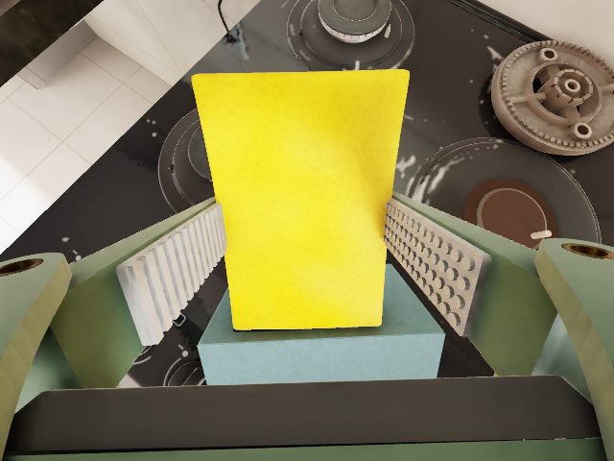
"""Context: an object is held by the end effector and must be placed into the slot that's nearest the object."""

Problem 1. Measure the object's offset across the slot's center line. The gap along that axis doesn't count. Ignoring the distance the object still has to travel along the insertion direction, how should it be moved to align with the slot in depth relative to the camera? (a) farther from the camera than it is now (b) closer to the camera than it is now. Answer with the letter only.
a
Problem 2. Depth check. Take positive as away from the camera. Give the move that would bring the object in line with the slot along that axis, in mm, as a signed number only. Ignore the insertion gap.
+5.4
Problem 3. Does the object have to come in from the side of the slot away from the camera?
No
